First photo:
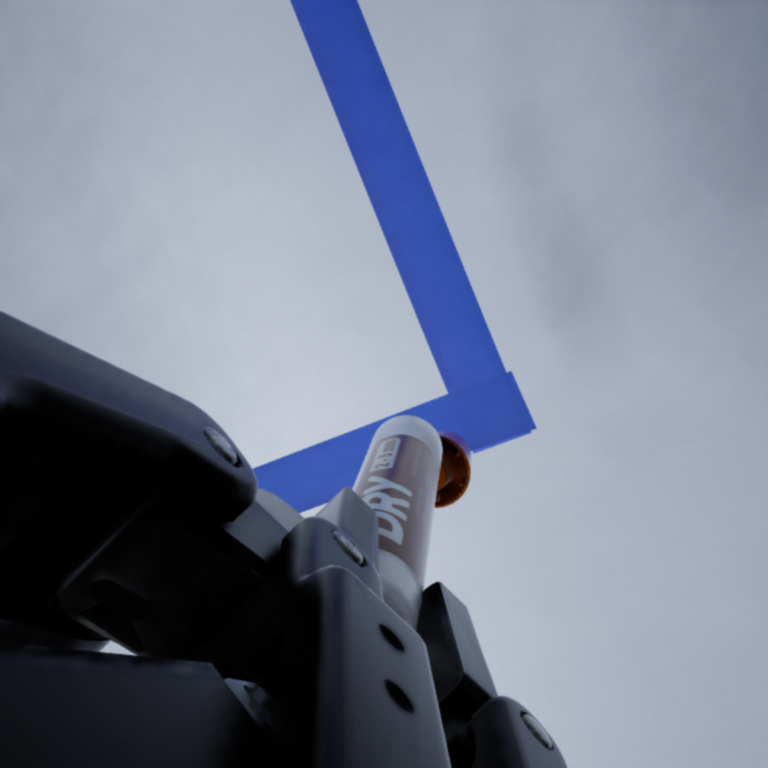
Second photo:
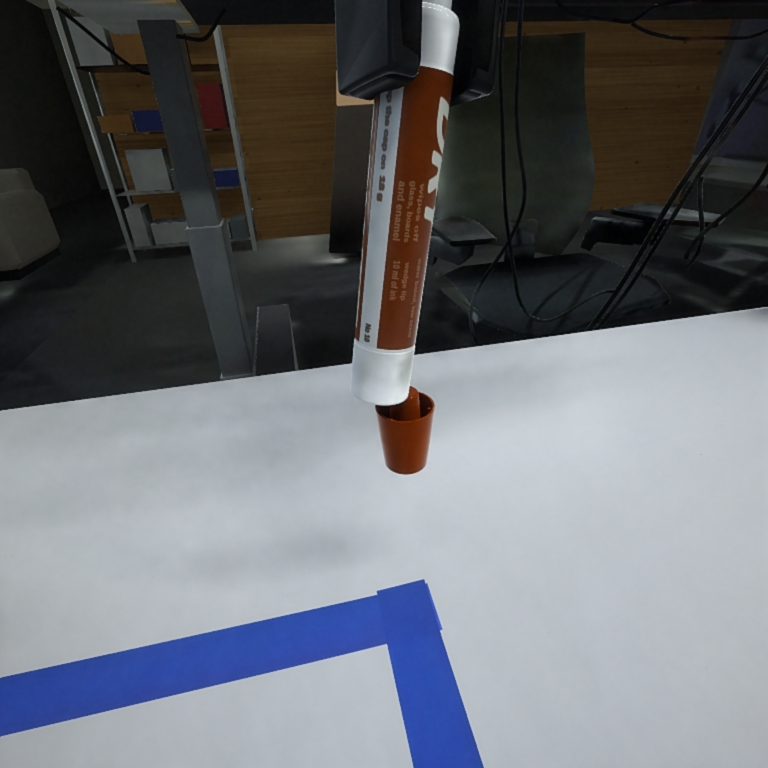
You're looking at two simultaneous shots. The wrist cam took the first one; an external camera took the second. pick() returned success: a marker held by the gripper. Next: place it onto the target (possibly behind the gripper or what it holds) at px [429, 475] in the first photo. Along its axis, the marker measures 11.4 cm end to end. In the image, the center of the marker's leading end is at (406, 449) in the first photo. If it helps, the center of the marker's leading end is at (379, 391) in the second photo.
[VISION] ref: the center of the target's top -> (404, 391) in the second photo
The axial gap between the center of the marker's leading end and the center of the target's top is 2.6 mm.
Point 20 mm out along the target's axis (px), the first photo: (416, 492)
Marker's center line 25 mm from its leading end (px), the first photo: (398, 482)
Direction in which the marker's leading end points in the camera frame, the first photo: [0.10, -0.22, 0.97]
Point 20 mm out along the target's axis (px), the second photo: (403, 332)
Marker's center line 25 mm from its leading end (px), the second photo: (388, 312)
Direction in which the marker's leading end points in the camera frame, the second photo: [-0.10, 0.89, 0.43]
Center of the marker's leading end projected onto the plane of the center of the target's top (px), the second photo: (379, 399)
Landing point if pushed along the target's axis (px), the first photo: (408, 447)
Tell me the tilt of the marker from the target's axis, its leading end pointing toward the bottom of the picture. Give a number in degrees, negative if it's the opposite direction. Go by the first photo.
-7.3
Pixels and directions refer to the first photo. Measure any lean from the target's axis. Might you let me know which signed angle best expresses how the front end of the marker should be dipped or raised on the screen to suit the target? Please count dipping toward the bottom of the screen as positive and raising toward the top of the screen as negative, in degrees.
+7.3°
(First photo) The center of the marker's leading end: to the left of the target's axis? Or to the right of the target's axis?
Left
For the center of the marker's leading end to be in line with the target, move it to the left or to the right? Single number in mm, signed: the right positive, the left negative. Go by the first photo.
5.4
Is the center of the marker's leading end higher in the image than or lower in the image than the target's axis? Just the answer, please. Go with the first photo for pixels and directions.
Higher
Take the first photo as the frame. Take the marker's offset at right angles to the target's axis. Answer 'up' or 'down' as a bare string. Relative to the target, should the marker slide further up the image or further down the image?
down
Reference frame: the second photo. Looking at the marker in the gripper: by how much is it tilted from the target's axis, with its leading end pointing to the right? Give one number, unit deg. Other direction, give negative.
-8.3
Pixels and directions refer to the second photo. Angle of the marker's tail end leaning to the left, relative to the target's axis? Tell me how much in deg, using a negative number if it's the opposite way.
-8.3
